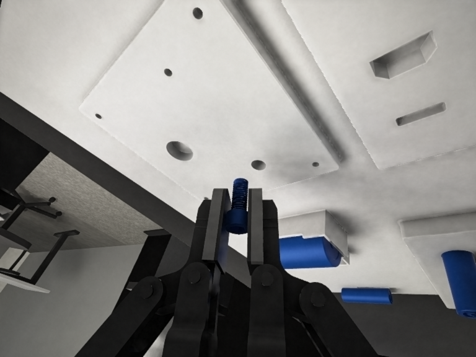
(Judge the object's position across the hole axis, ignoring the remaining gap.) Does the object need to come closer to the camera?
No.

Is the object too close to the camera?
Yes.

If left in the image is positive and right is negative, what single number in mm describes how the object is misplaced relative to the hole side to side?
+8 mm

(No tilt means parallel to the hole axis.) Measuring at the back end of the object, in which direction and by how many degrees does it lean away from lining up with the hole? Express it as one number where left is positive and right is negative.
-9°

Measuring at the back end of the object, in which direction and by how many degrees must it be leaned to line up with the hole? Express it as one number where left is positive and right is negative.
+9°

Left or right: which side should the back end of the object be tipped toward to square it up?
Left
